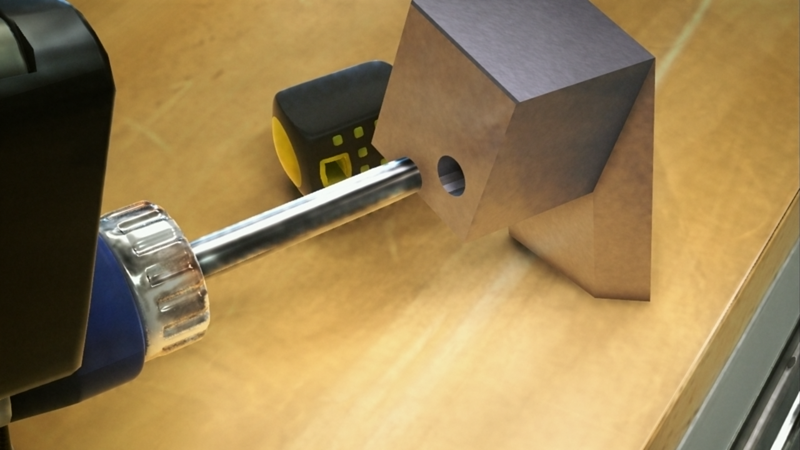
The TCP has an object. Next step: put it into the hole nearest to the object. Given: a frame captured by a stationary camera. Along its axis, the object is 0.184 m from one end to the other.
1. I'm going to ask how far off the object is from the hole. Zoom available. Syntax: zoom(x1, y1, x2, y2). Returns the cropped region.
zoom(280, 50, 490, 260)
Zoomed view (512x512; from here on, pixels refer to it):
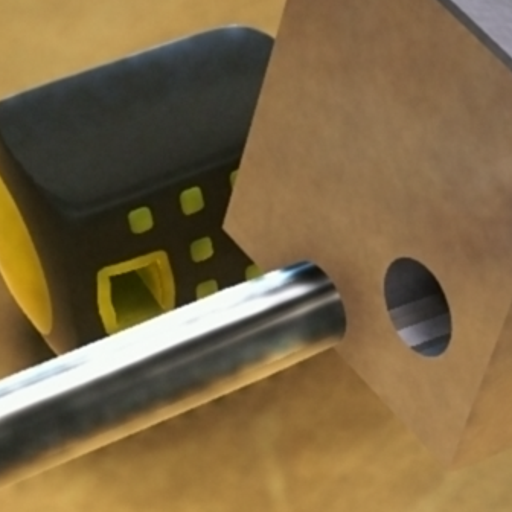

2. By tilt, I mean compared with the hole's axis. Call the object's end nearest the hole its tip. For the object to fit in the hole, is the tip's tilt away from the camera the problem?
No

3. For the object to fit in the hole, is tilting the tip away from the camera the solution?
Yes

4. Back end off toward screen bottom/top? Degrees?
Toward screen bottom, 2°

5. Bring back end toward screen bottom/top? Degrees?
Toward screen top, 2°

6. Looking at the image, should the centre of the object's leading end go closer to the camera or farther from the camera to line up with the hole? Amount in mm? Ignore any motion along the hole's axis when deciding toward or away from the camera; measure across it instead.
1.8 mm closer

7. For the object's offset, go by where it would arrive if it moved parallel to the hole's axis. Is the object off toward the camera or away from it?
away
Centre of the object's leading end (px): (318, 303)
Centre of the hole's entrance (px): (417, 307)
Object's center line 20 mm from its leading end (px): (130, 376)
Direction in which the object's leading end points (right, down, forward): [0.80, -0.33, 0.50]
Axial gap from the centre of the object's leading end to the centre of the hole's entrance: 8.8 mm
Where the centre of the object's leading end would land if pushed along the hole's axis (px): (394, 276)
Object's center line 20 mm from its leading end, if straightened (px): (135, 367)
